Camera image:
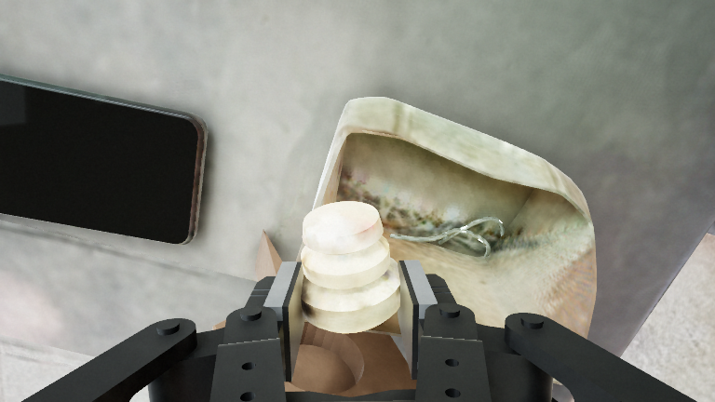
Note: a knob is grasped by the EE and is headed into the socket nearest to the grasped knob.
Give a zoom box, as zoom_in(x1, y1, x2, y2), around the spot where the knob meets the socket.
zoom_in(190, 132, 460, 402)
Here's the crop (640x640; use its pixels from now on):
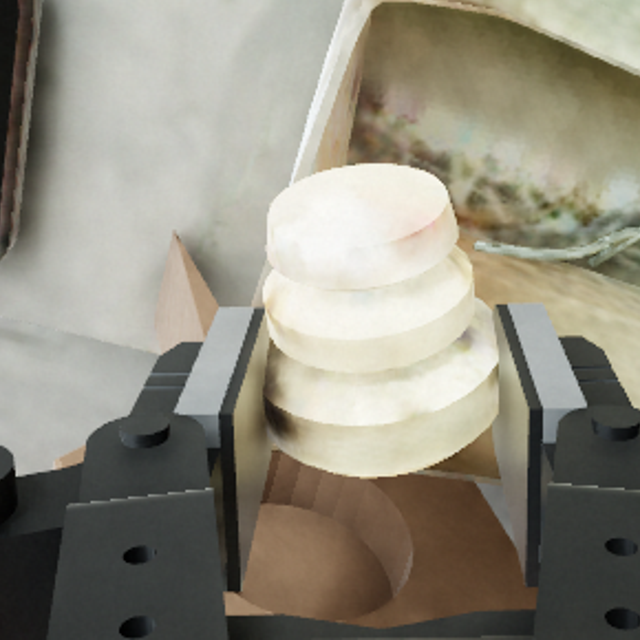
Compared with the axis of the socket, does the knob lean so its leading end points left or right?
Right
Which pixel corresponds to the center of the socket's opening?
(304, 529)
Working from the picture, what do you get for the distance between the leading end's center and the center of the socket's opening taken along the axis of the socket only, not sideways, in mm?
45
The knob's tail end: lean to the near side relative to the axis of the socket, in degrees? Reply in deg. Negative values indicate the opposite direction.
+4
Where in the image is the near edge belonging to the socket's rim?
(275, 614)
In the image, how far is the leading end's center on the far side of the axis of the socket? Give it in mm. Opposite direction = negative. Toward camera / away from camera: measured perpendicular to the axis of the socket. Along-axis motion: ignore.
-21
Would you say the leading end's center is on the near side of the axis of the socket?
Yes
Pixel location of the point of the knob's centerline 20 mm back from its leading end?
(369, 296)
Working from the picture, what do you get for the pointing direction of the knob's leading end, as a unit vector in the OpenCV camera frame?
[0.10, 0.90, 0.42]
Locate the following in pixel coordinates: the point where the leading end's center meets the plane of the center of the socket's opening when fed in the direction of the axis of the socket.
(313, 629)
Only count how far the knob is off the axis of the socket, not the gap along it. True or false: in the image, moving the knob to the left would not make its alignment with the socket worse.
True
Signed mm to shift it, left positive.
7 mm
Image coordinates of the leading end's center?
(384, 413)
